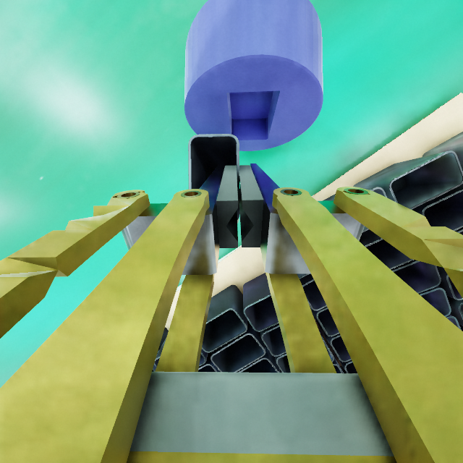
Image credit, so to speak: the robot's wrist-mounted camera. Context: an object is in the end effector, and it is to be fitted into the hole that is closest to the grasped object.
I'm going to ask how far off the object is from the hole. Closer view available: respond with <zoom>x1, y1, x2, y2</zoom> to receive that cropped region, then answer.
<zoom>110, 40, 320, 250</zoom>
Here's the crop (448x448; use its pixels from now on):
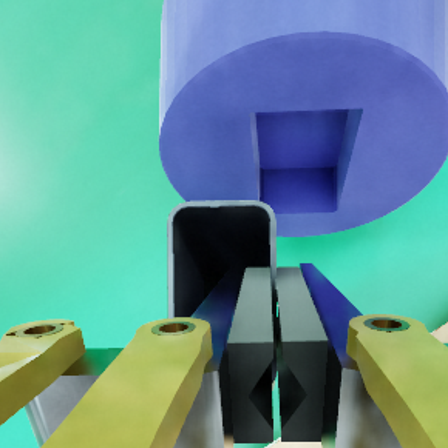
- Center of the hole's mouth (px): (301, 172)
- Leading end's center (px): (230, 241)
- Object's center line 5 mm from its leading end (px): (230, 255)
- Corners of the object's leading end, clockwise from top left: (174, 201), (268, 198), (268, 268), (204, 269)
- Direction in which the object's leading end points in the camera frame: [-0.01, -1.00, 0.02]
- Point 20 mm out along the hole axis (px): (301, 226)
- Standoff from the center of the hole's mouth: 27.1 mm
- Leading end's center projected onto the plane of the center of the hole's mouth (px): (231, 165)

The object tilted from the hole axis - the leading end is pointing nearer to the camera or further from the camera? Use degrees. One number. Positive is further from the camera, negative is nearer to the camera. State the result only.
-2

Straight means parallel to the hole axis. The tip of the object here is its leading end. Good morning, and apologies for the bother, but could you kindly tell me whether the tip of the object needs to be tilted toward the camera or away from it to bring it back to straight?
Away

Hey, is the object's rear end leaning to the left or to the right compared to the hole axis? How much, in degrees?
1° right

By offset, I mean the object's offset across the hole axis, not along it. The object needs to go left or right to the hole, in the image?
Right

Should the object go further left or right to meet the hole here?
right

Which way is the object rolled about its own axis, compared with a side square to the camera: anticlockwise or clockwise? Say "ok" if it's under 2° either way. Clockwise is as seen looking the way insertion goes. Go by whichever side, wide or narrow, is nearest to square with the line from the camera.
Anticlockwise

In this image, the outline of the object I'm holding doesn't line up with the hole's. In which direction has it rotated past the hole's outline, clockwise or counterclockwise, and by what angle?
Clockwise, 2°.

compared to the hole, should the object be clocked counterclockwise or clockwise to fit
counterclockwise

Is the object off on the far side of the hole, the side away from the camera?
No

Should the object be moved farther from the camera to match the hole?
Yes
